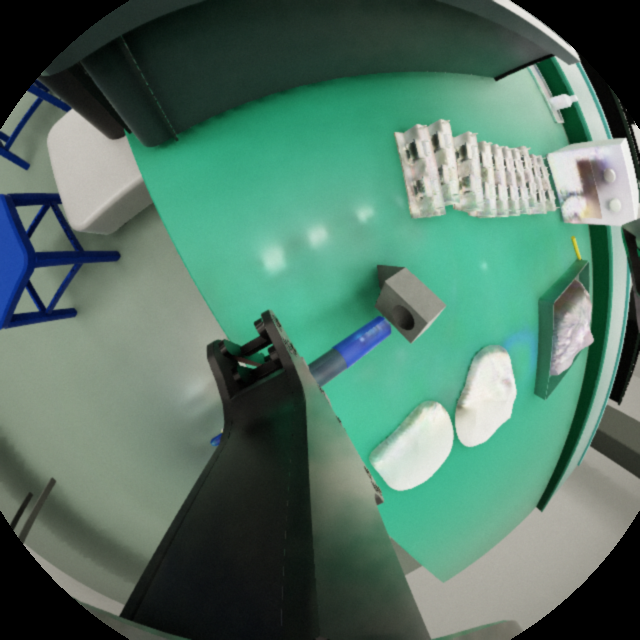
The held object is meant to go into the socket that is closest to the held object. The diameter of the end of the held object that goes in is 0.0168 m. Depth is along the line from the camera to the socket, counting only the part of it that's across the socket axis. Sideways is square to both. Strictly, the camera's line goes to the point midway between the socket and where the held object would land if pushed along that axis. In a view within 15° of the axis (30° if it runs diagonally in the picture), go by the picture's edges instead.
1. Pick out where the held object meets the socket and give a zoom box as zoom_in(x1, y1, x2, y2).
zoom_in(290, 250, 430, 390)
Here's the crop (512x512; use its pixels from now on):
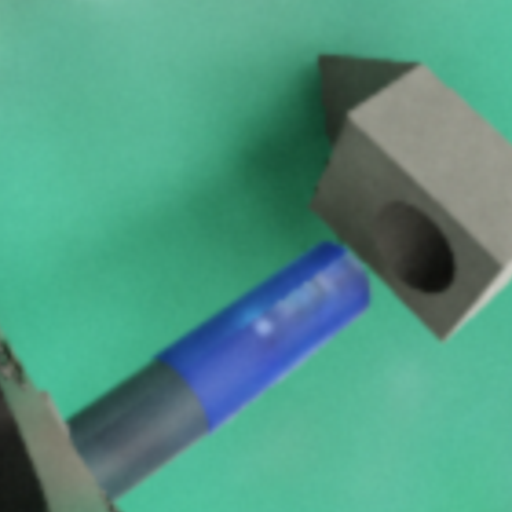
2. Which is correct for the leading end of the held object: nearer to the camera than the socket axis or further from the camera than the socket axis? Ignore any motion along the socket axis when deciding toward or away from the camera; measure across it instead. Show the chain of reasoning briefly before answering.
Leading end at x=344, y=274, socket at x=412, y=248
Gap along the axis ≈ 9.4 mm
Pushed straight in, it lands at x=375, y=250
Its miss has a component of 30.8 px further from the camera
Scale that way ≈ 2.94 px/mm
Offset = 30.8 / 2.94 = 10.5 mm
Answer: further
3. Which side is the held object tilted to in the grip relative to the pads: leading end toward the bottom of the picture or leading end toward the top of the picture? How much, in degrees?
up, 1°
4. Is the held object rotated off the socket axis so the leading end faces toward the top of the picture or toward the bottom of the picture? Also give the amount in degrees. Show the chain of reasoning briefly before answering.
Leading end at x=344, y=274
50 mm back along its center line: x=145, y=420
If it were straight, that would be at x=149, y=423
The difference has a component of 4.0 px toward the top of the picture
At about 5.69 px/mm, that's 4.0 / 5.69 = 0.7 mm
Its back end leans asin(0.7 / 50) = 1° that way, so its leading end points toward the bottom of the picture
Answer: down, 1°
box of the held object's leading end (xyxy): [314, 238, 375, 310]
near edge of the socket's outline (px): x=438, y=227
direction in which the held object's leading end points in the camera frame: [0.79, -0.51, 0.34]
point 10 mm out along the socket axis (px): x=379, y=275
